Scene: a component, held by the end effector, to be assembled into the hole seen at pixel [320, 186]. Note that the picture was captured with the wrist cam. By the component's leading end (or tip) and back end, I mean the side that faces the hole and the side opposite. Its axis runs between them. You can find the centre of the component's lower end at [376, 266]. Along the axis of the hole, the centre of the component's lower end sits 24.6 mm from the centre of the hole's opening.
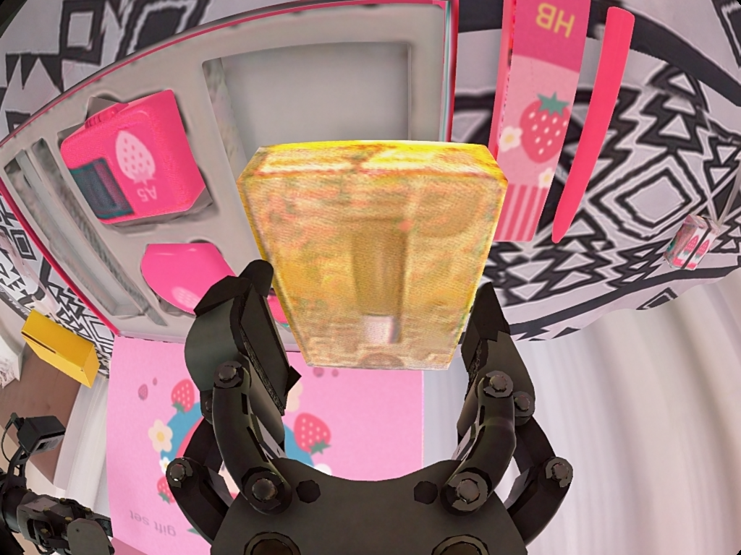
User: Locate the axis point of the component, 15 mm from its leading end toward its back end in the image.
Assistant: [376, 292]
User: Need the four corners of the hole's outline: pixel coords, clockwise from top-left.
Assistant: [200, 62], [416, 35], [406, 279], [271, 280]
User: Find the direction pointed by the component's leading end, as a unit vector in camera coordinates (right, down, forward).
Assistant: [0.01, -0.74, 0.67]
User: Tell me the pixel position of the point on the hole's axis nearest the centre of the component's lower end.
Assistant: [311, 219]
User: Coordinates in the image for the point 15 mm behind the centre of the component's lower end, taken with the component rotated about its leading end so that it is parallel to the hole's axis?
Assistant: [375, 293]
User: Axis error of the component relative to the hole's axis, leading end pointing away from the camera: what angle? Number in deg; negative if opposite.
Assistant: 1
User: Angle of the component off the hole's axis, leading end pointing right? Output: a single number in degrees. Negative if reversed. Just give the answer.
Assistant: -1
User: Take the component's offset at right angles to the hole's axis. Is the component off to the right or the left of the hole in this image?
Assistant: The right
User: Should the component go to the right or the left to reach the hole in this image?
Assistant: The left
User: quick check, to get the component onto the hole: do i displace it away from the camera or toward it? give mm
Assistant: toward the camera, 23 mm
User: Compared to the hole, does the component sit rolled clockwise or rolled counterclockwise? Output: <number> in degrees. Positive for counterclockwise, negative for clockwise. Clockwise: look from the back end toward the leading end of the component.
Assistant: 0
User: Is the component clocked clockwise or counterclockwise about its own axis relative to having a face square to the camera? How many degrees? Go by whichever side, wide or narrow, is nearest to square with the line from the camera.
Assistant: 1 degree counterclockwise
